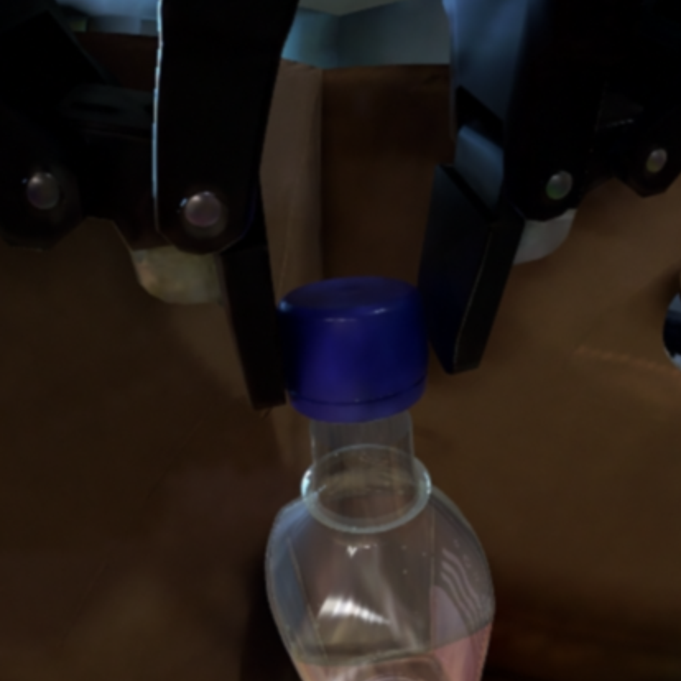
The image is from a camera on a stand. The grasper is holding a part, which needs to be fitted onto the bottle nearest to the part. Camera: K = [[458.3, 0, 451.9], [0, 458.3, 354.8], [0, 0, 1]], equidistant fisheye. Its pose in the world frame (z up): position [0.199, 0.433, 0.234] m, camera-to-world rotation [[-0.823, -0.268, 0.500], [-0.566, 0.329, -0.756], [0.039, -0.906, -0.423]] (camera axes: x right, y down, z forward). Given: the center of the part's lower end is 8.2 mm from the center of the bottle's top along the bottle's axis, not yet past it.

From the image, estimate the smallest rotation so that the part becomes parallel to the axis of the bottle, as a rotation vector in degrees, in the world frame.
[-1, -4, 0]
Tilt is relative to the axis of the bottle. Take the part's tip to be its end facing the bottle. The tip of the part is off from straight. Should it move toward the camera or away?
away
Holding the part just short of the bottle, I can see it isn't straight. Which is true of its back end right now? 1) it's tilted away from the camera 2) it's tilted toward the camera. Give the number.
1
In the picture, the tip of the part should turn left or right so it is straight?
left
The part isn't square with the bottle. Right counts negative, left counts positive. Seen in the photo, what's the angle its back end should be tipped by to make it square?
-2°
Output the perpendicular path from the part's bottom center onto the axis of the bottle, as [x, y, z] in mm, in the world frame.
[0.2, -0.5, 0.0]
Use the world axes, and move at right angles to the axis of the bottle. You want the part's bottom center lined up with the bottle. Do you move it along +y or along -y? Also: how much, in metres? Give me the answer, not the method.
0.0005 m -y
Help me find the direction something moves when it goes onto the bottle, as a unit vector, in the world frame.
[0.00, 0.00, -1.00]
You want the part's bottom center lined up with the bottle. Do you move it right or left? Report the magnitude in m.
0.0002 m right
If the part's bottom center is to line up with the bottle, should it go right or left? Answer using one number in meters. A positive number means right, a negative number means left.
+0.0002
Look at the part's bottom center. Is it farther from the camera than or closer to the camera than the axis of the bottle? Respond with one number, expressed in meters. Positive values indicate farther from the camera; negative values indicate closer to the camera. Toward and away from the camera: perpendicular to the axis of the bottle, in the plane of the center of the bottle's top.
-0.0005
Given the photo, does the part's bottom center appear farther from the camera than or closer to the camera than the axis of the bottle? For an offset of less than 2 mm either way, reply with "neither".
neither
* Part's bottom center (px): (357, 390)
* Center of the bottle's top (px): (360, 420)
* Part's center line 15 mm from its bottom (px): (351, 323)
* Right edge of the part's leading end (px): (426, 383)
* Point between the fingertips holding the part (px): (355, 359)
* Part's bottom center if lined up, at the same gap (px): (358, 388)
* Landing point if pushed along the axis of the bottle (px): (359, 422)
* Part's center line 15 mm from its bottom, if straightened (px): (353, 324)
